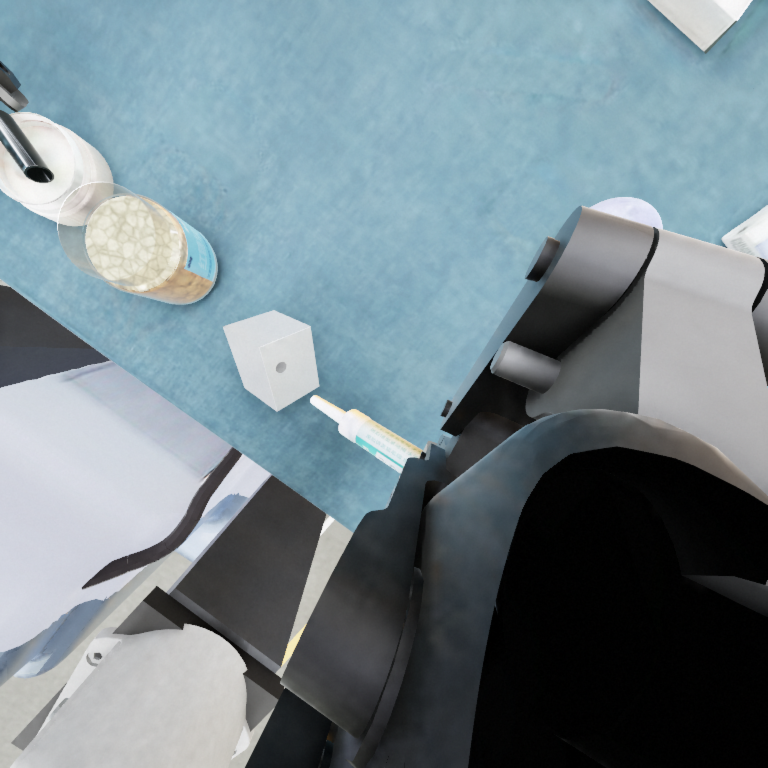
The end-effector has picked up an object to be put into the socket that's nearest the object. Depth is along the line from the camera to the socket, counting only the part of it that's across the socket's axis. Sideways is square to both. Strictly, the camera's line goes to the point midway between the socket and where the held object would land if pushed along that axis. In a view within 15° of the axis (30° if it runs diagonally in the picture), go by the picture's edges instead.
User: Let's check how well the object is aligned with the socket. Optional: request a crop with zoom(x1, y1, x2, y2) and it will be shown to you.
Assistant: zoom(250, 320, 370, 440)
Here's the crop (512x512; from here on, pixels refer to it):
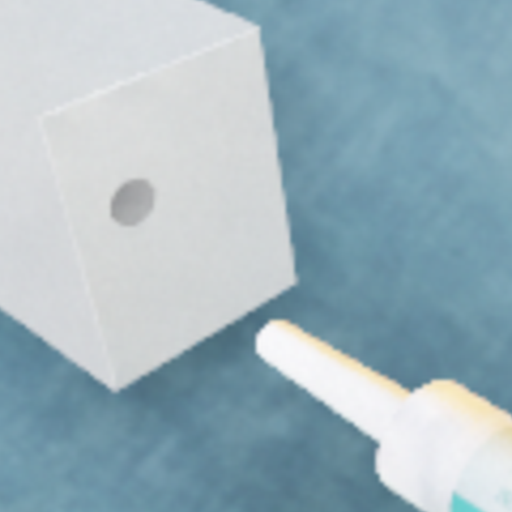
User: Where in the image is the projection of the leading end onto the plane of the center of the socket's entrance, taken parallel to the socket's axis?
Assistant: (113, 239)
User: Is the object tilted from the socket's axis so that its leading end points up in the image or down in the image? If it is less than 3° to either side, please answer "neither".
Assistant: neither
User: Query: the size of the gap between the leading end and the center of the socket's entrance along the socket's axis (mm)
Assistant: 38.7 mm
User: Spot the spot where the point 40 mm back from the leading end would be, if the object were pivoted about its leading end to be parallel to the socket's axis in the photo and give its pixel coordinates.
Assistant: (479, 468)
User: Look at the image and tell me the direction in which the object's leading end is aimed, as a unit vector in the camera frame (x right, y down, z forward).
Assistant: [-0.78, -0.39, 0.50]
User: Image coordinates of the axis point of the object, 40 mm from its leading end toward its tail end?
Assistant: (476, 469)
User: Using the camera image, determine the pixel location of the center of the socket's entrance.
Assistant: (133, 202)
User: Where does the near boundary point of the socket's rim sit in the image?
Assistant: (115, 191)
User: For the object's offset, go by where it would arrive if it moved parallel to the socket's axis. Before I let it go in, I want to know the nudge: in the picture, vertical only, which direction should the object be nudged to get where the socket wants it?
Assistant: Up
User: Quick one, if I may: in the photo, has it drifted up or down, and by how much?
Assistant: Down, 6.6 mm
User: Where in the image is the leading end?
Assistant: (272, 338)
